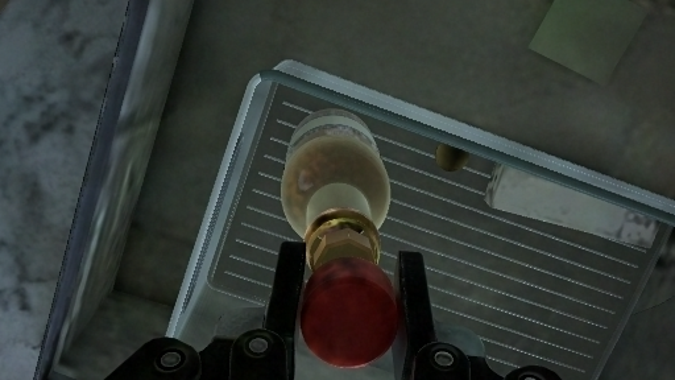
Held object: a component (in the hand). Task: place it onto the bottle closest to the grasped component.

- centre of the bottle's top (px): (345, 268)
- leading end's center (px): (348, 300)
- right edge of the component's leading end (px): (395, 295)
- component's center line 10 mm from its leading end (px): (349, 317)
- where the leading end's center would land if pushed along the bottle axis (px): (344, 257)
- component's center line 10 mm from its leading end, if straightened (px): (350, 317)
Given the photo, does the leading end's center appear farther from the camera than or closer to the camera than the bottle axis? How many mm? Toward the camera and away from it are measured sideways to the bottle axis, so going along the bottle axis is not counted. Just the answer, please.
3.4 mm closer
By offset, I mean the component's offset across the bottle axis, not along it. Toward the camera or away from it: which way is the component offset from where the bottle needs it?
Toward
